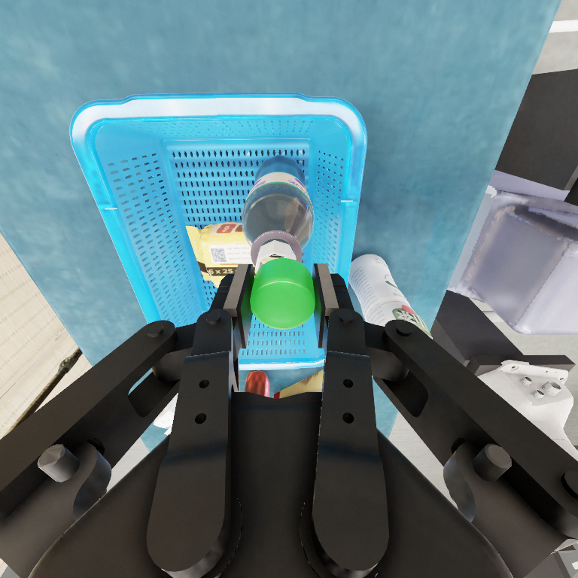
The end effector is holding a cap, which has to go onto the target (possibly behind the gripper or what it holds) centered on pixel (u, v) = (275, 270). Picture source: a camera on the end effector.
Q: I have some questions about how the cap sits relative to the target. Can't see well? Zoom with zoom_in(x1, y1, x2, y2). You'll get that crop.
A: zoom_in(220, 210, 340, 330)
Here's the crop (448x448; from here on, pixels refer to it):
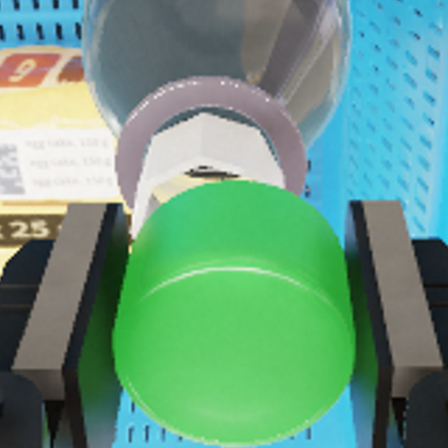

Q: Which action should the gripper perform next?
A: Move the cap 4.6 mm left and 5.2 mm to the far side. Then guide it straight on.

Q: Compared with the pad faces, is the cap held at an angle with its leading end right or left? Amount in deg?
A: 0°

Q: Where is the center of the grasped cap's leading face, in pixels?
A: (237, 277)

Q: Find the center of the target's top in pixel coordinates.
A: (208, 227)

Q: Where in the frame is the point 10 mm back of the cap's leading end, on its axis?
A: (235, 319)

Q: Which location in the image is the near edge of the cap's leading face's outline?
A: (241, 179)

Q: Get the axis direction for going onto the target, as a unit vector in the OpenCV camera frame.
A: [-0.02, -0.57, 0.82]

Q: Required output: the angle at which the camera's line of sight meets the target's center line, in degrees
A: 31

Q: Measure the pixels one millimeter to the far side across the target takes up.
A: 5.4

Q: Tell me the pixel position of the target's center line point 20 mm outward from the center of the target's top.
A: (204, 298)

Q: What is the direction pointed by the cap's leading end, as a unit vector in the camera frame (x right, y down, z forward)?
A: [0.01, -0.57, 0.82]

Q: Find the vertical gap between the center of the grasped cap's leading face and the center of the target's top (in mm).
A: 22.1

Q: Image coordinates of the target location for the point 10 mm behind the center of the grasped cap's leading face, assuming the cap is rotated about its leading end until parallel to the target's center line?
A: (237, 319)

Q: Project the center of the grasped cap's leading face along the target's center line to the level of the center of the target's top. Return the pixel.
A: (237, 199)

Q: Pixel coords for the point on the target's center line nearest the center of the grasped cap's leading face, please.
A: (204, 307)
